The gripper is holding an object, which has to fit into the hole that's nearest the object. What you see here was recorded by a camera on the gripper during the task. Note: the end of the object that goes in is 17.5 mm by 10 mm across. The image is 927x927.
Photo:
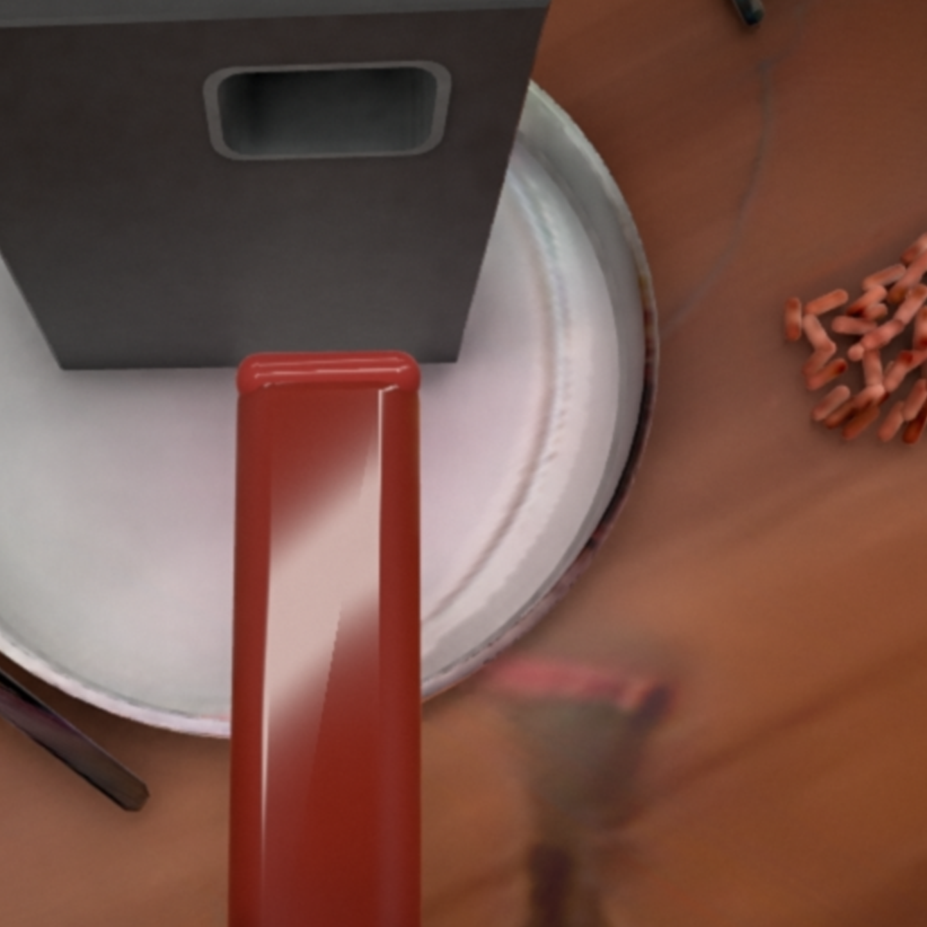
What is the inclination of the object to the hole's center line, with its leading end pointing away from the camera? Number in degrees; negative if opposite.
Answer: -3

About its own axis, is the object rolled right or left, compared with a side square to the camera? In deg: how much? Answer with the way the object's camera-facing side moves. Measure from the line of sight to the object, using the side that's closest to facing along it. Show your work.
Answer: Across its leading end, its midline runs from (240, 364) to (417, 361)
Square to the camera, that would run from (240, 363) to (417, 362)
So it's rolled about 1° left
So: left, 1°

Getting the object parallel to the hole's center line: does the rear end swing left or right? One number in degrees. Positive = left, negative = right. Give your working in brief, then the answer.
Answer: Leading end at (328, 363)
50 mm back along its center line: (324, 890)
If it were straight, that would be at (331, 891)
The difference has a component of 7.2 px left
At about 11.13 px/mm, that's 7.2 / 11.13 = 0.6 mm
Its rear end leans asin(0.6 / 50) = 1° that way, so its leading end points right
So: -1

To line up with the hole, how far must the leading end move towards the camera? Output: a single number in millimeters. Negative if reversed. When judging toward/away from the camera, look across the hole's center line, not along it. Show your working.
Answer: Leading end at (328, 363), hole at (326, 113)
Gap along the axis ≈ 28.4 mm
Pushed straight in, it lands at (326, 99)
Its miss has a component of 14.1 px closer to the camera
Scale that way ≈ 5.84 px/mm
Offset = 14.1 / 5.84 = 2.4 mm
So: -2.4
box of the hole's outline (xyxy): [213, 65, 440, 156]
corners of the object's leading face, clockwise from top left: (235, 346), (420, 343), (414, 378), (244, 380)
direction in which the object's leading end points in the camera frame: [0.02, -0.99, 0.14]
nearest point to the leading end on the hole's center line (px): (327, 372)
